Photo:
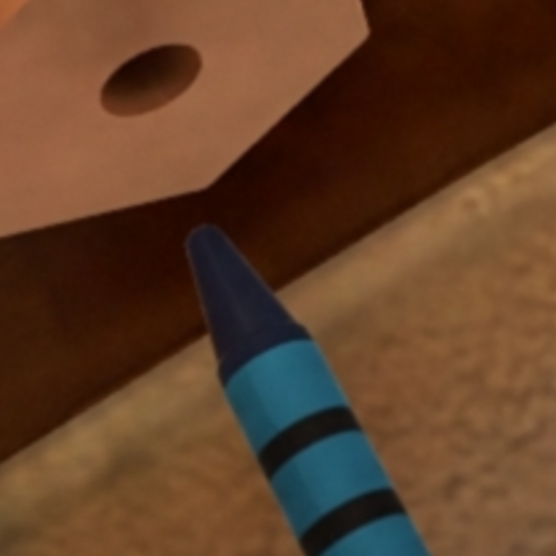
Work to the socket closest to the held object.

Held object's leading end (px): (199, 230)
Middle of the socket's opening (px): (151, 80)
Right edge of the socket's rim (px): (200, 54)
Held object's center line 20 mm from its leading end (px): (318, 461)
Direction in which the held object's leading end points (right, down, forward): [-0.43, -0.73, 0.53]
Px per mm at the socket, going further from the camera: 6.4
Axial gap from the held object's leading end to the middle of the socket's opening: 13.6 mm
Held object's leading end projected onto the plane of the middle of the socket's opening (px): (127, 94)
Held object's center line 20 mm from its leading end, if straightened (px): (318, 459)
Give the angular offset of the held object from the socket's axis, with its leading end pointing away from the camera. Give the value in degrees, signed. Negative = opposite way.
-1
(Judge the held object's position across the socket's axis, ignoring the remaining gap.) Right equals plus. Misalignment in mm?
-2.2 mm
